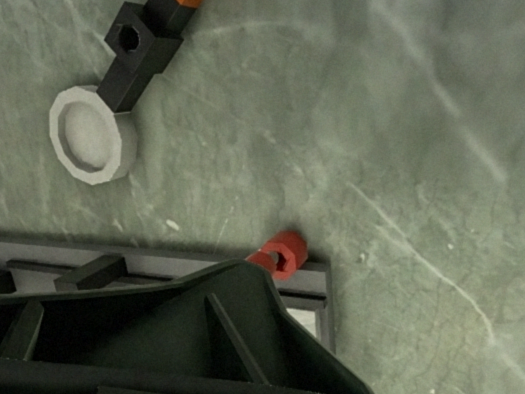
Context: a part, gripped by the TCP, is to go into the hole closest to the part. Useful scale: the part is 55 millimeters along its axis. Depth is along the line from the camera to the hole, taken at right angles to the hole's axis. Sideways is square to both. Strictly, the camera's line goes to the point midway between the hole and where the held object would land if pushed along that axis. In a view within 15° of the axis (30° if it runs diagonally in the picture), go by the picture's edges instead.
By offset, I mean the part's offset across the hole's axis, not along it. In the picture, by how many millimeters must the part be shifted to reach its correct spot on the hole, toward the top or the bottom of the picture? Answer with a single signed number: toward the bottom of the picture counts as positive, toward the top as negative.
+2.4 mm

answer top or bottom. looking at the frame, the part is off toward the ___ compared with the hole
top

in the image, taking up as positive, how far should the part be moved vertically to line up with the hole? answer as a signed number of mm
-2.4 mm

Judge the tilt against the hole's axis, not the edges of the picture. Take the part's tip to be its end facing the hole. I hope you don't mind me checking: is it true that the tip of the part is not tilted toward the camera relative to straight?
Yes

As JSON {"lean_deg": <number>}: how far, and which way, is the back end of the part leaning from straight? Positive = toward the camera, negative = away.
{"lean_deg": 4}

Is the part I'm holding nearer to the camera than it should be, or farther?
It's nearer than it should be.

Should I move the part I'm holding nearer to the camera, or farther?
I should move it farther.

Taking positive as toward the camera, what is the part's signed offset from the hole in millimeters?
+4.6 mm
